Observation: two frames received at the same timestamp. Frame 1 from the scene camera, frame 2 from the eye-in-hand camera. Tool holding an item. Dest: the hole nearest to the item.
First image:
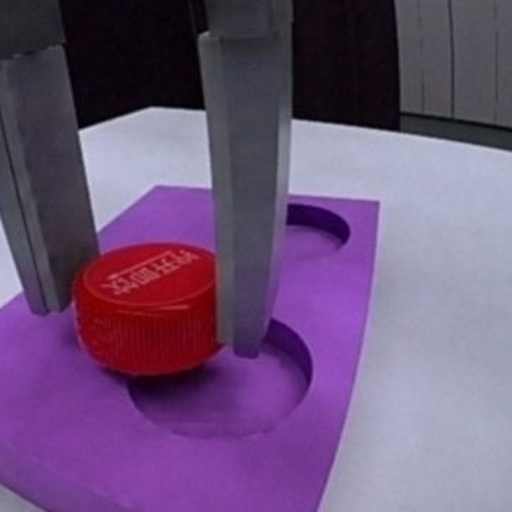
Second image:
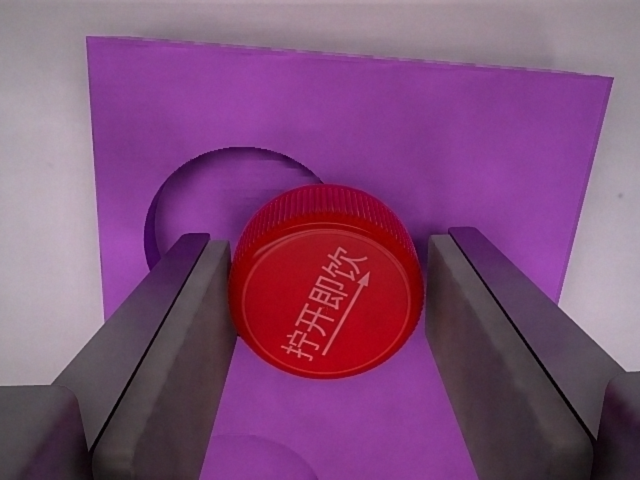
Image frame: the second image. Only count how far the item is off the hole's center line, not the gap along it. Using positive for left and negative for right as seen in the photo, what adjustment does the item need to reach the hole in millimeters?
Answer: +13.5 mm
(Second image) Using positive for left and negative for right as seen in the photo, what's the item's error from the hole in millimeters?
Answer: -13.5 mm
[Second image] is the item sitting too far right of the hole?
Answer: yes
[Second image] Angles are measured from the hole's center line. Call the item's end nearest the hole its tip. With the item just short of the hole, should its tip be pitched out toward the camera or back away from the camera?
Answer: Back away from the camera
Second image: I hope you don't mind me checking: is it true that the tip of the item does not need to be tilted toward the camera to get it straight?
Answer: Yes
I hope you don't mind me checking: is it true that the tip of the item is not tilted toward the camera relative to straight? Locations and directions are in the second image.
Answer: No
